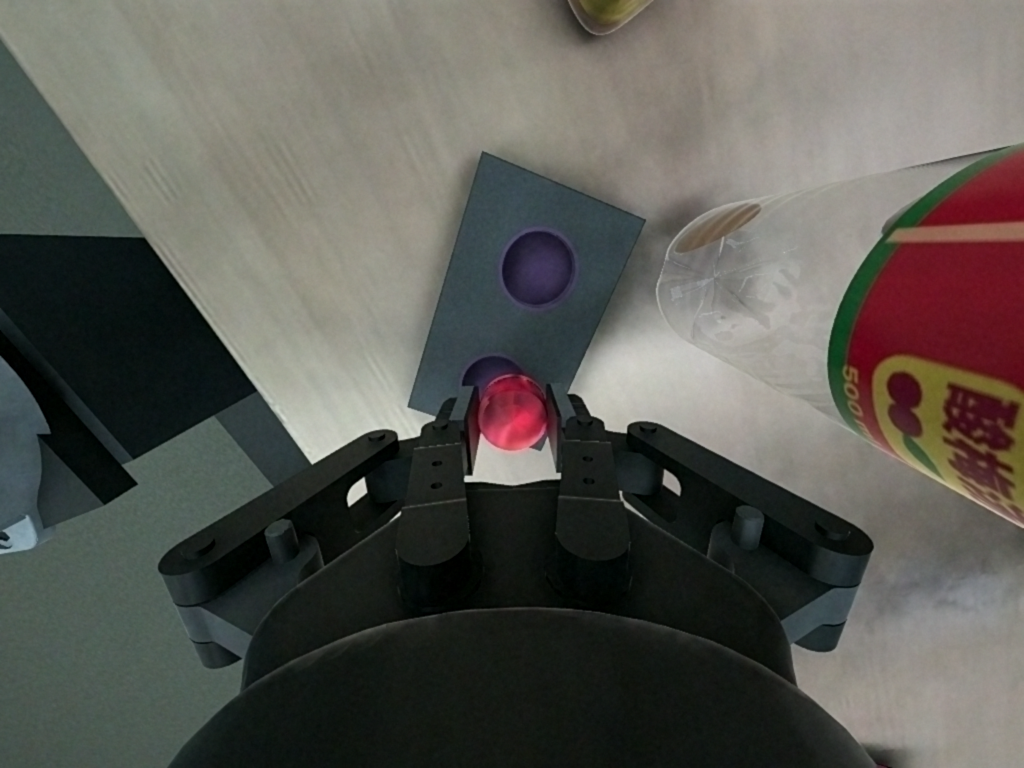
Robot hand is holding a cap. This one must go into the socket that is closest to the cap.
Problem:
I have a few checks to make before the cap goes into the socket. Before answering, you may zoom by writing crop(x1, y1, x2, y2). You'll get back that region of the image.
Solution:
crop(430, 310, 610, 490)
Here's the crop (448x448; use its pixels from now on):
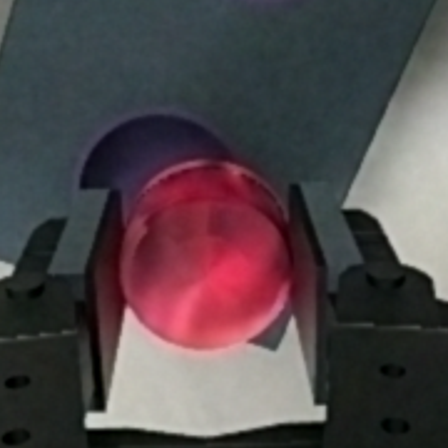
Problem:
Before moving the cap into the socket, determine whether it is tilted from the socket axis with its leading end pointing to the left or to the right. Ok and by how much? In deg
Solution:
0 degrees
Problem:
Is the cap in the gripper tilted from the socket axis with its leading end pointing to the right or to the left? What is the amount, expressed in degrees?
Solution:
0 degrees
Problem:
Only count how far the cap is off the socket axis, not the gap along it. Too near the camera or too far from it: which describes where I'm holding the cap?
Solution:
Too far from it.
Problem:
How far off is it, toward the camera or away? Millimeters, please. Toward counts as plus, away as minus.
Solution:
-0.9 mm
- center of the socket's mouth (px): x=160, y=193
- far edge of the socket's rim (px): x=154, y=268
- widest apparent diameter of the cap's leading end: 163 px
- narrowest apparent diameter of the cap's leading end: 150 px
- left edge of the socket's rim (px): x=77, y=187
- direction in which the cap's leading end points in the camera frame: [0.01, -0.35, 0.94]
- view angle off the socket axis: 21 degrees
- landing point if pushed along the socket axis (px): x=207, y=201
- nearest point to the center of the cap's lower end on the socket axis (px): x=154, y=229
